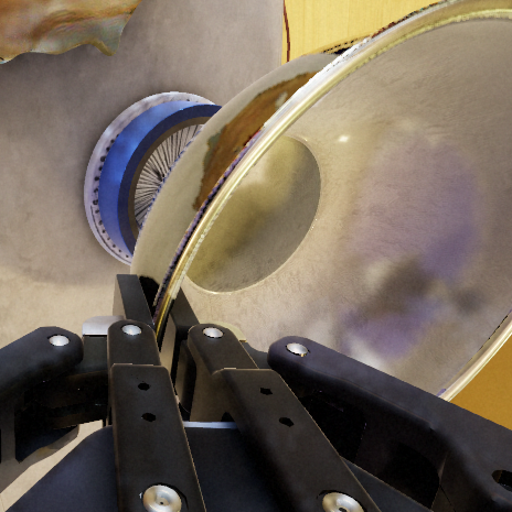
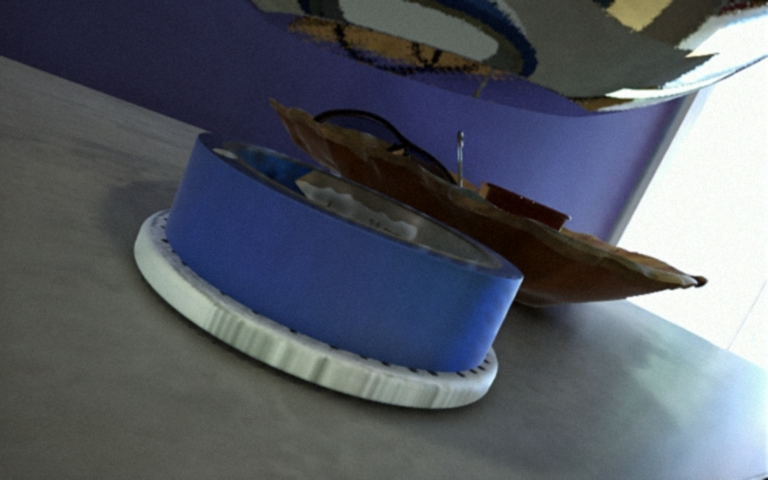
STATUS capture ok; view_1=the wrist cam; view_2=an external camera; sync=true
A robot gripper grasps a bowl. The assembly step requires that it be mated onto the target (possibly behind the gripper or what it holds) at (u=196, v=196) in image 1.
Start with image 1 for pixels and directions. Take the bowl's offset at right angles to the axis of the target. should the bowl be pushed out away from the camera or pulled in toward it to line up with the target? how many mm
pulled in toward the camera, 4.6 mm
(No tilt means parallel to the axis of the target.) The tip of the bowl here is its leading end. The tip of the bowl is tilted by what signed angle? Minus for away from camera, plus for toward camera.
+3°
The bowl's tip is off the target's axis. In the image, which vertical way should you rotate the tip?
Down
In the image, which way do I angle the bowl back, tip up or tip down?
Tip down
